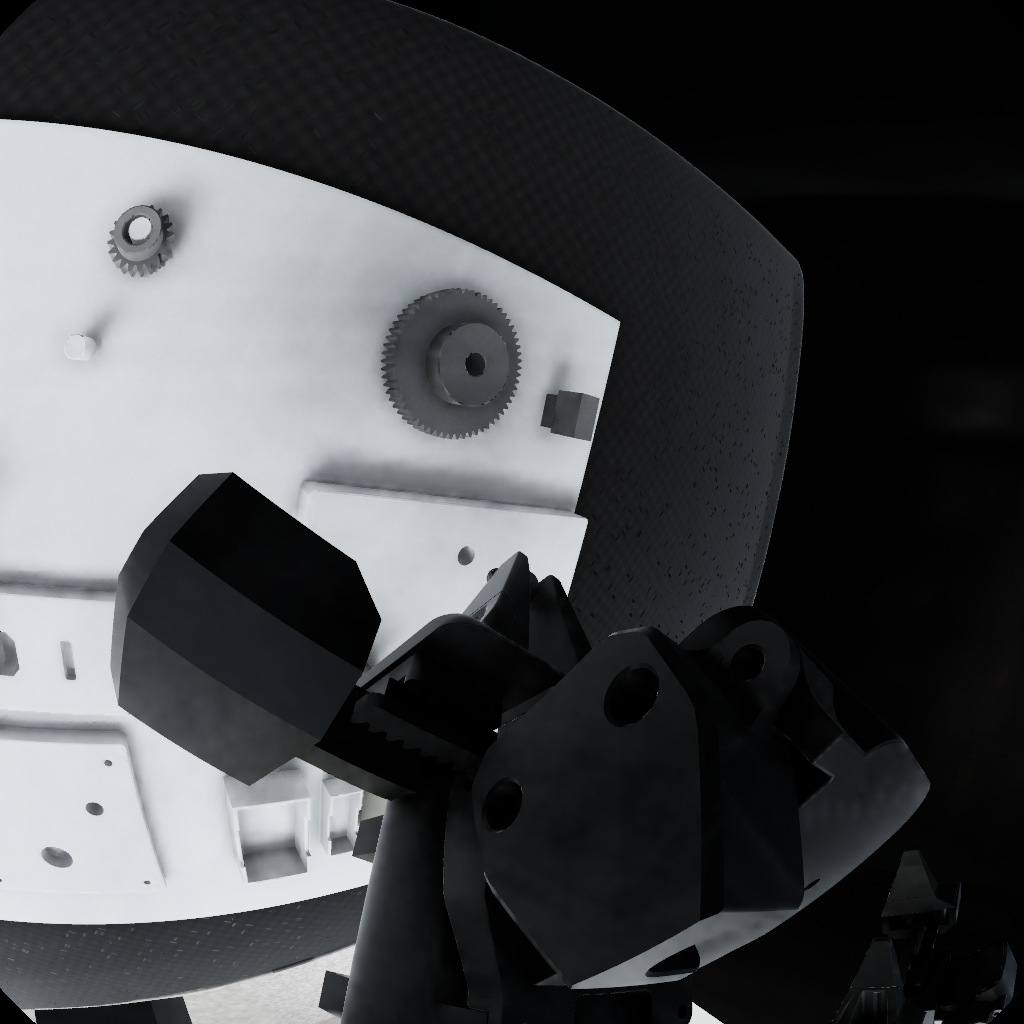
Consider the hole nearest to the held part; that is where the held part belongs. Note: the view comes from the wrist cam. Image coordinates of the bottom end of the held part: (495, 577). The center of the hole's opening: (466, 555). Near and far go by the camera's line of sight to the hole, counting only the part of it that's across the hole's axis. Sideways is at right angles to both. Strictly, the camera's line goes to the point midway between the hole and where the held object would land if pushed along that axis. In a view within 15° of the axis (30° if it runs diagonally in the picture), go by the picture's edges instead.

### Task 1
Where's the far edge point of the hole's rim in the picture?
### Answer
(473, 559)

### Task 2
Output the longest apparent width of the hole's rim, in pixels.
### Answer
20

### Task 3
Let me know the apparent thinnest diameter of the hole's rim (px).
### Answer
15

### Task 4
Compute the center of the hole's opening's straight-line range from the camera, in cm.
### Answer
21.4 cm

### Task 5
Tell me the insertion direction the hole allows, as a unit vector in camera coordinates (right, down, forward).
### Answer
[-0.62, -0.27, 0.74]

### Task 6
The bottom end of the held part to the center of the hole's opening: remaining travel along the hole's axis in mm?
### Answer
23 mm

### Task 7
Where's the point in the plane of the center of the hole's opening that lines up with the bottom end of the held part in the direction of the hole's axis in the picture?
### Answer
(464, 558)

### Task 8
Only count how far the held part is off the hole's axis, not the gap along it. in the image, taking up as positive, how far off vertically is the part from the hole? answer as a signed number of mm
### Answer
-2 mm

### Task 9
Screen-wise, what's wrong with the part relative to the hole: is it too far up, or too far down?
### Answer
It's too far down on the screen.

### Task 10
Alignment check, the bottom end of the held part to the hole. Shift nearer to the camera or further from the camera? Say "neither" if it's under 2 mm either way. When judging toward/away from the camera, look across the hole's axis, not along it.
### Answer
neither

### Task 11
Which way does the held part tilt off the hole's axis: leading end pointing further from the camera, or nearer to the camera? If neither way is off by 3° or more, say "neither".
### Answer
Further

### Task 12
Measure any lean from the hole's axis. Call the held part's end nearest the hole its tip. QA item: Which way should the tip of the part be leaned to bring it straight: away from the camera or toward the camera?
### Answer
The tip should be leaned 22° toward the camera.
